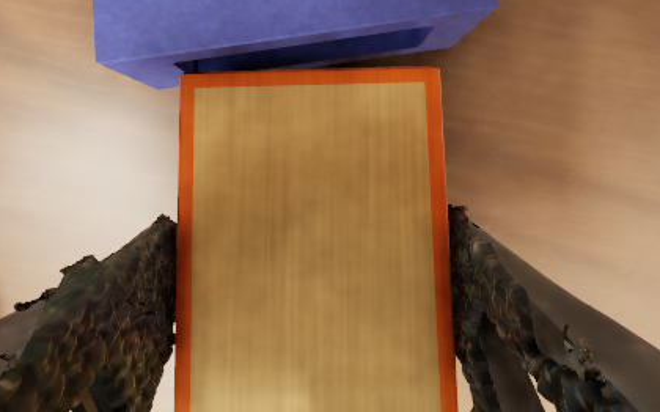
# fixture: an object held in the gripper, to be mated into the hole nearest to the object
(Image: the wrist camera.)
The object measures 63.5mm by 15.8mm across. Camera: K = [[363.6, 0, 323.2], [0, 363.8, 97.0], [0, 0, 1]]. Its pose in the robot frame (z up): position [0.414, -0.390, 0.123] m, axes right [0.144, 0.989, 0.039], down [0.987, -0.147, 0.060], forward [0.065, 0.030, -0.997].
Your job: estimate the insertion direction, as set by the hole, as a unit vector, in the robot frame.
[-0.97, 0.00, -0.24]
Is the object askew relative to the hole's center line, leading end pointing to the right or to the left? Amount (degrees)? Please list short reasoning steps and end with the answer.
Leading end at [310, 73]
50 mm back along its center line: [314, 272]
If it were straight, that would be at [340, 274]
The difference has a component of 26.2 px to the left
At about 4.1 px/mm, that's 26.2 / 4.1 = 6.4 mm
Its back end leans asin(6.4 / 50) = 7° that way, so its leading end points to the right
Answer: 7 degrees right
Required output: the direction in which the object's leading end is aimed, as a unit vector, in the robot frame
[-0.98, 0.13, -0.16]
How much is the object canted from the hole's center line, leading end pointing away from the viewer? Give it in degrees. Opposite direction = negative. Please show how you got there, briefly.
If it were straight, the object would be seen about 76° from end-on
It's seen about 80° from end-on
Its back end leans 80 - 76 = 4° away from the viewer, so its leading end points toward the viewer
Answer: -4
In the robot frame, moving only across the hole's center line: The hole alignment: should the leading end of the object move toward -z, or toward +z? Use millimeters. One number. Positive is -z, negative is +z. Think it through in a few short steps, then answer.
Move to the right ≈ -0.2 mm, along [0.00, 1.00, 0.00]
Move away from the viewer ≈ 0.0 mm, along [0.24, 0.00, -0.97]
z: -0.2 × 0.0 + 0.0 × -0.97 = 0.0 mm
Answer: 0.0
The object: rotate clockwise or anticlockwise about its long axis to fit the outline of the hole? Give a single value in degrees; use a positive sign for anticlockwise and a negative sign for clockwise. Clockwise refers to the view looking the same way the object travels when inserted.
-2
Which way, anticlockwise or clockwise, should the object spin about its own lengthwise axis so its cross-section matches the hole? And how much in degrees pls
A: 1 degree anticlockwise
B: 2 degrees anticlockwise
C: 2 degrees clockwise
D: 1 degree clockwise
C
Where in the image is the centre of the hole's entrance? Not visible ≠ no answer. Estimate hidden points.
[306, 54]
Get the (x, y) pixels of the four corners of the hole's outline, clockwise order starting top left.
[171, 63], [436, 25], [418, 47], [195, 79]
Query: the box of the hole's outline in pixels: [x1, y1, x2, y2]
[171, 25, 436, 79]
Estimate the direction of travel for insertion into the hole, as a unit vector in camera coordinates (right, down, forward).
[-0.15, -0.97, 0.17]
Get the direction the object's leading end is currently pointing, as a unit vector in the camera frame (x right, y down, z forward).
[-0.02, -0.99, 0.10]
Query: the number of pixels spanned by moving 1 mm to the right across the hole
3.8
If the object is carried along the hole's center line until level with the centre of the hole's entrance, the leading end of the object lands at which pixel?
[307, 54]
